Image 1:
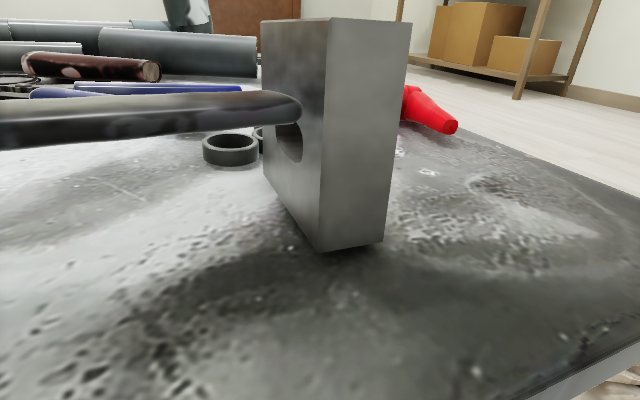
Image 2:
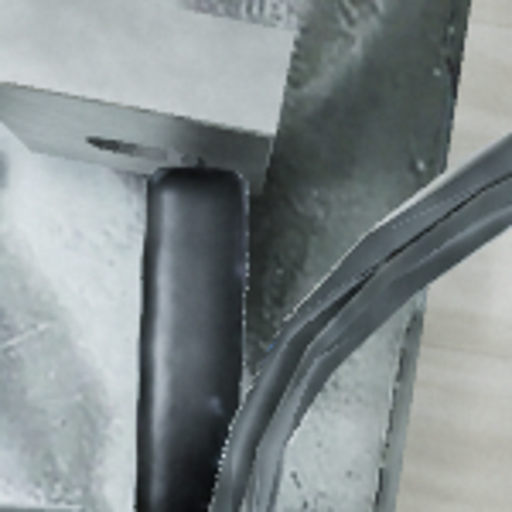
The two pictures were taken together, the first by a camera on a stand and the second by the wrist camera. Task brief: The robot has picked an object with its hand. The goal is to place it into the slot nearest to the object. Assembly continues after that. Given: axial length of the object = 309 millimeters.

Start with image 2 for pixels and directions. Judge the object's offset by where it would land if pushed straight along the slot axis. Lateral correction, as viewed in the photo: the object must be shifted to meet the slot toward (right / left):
Left
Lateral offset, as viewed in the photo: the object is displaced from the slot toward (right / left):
Right
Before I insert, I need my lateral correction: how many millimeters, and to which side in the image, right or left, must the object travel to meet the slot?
10.7 mm, left
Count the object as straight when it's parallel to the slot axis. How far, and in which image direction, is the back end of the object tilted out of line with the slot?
9° to the right
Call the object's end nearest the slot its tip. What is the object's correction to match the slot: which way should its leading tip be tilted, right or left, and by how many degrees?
Right, 9 degrees
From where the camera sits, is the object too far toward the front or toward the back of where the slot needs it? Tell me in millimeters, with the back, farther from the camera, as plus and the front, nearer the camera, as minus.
-11.9 mm
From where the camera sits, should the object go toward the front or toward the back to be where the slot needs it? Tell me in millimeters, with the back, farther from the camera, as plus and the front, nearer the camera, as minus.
+11.9 mm
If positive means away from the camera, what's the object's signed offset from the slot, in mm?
-11.9 mm
